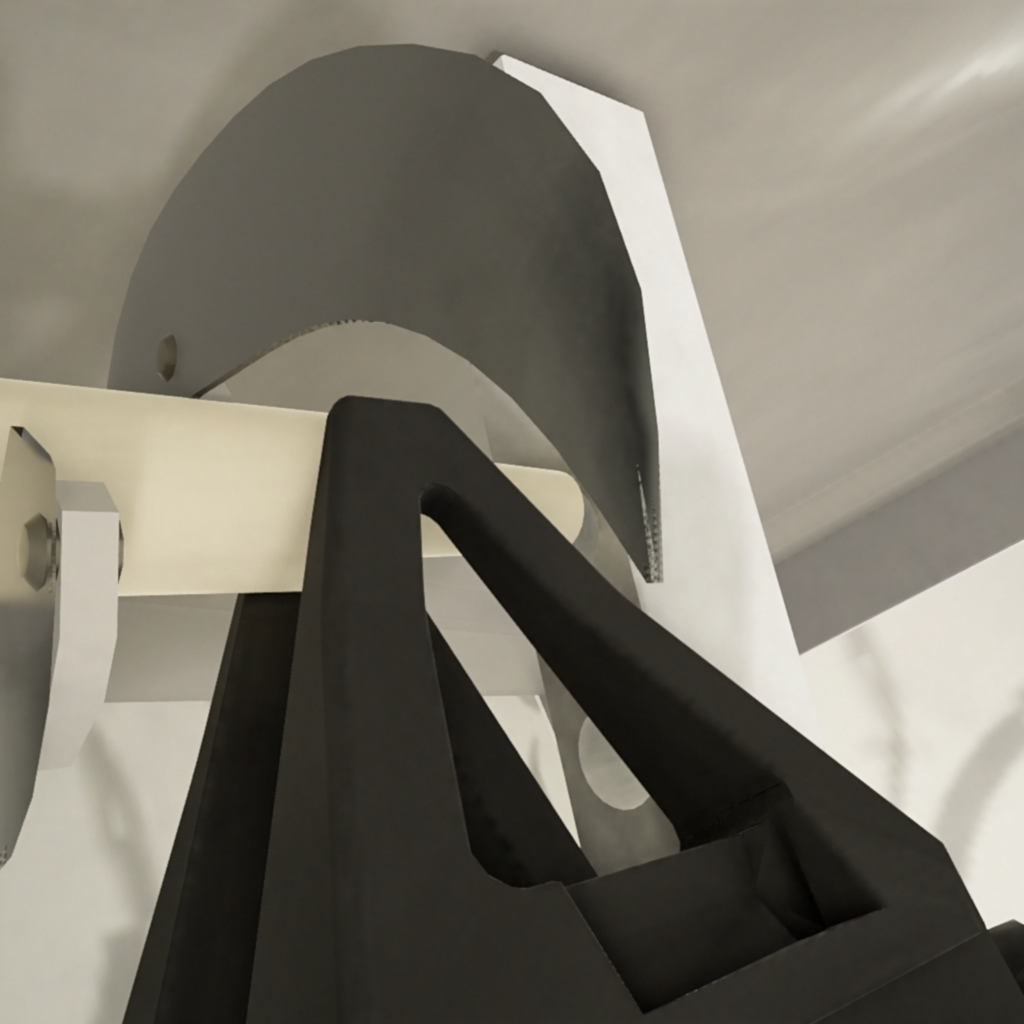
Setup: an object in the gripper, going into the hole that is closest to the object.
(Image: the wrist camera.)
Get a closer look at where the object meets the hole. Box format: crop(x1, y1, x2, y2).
crop(460, 420, 680, 640)
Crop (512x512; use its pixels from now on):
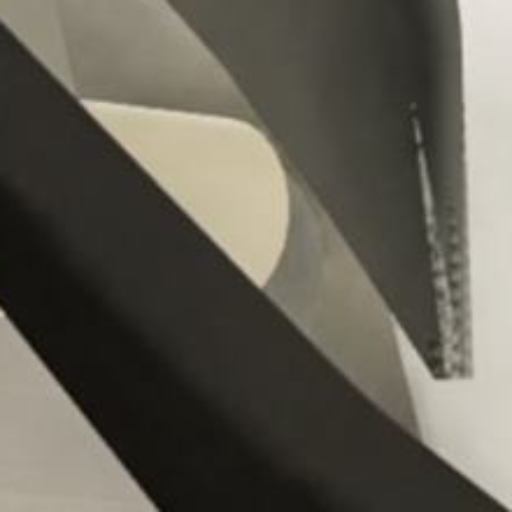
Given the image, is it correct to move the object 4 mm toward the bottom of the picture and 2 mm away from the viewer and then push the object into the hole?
Not yet. Tilt the object's back end 3° toward the bottom of the picture and 3° toward the viewer, pivoting on its leading end. Then make that move, and guide it straight in.
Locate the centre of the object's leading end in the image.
(224, 212)
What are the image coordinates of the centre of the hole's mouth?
(238, 265)
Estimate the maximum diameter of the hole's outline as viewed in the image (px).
228
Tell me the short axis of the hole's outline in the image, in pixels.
163
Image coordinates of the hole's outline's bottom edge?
(243, 380)
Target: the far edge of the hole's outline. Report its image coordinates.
(160, 267)
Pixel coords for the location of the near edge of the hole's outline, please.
(323, 263)
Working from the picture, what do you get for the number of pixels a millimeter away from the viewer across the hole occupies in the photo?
10.8
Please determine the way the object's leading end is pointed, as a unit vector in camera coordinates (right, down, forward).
[0.77, 0.03, 0.63]
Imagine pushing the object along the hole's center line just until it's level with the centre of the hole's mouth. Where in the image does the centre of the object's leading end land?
(256, 211)
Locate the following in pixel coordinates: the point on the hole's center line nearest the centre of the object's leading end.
(206, 267)
